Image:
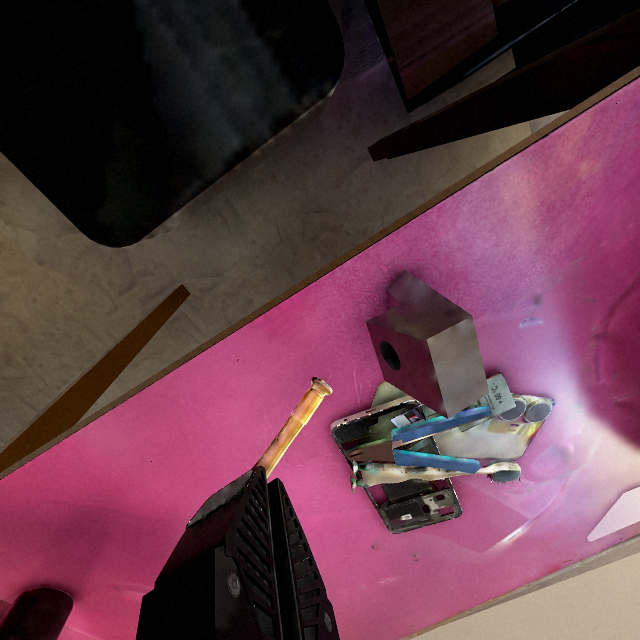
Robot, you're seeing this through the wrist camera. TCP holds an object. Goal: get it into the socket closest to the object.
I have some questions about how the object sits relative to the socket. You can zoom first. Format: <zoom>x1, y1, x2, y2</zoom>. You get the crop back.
<zoom>200, 290, 450, 540</zoom>
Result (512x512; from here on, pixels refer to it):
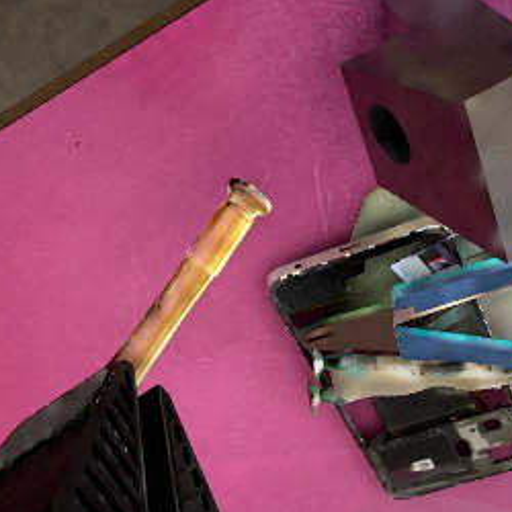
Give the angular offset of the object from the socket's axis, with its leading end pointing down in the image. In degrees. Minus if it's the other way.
-26
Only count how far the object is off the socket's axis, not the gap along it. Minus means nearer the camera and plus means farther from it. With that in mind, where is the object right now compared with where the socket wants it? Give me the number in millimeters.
+11.8 mm
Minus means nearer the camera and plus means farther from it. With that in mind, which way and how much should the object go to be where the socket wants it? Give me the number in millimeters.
-11.8 mm
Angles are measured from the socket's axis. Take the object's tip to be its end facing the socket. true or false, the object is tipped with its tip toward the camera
false
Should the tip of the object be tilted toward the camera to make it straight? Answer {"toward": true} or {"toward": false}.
{"toward": true}
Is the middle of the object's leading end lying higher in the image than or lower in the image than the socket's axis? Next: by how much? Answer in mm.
higher, 3.1 mm
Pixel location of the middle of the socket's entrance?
[388, 134]
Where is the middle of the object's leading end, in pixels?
[252, 191]
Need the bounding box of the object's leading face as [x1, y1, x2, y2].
[231, 174, 273, 207]
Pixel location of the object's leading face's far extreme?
[246, 195]
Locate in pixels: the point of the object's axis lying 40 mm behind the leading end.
[156, 327]
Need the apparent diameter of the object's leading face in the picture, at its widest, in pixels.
51 px
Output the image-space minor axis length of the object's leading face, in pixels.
15 px
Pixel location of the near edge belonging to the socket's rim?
[402, 127]
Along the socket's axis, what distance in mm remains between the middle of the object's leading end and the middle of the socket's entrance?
36.4 mm
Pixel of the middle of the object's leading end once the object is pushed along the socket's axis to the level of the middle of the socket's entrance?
[367, 131]
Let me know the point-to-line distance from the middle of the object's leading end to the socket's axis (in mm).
12.2 mm
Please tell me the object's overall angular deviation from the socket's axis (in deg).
27 deg
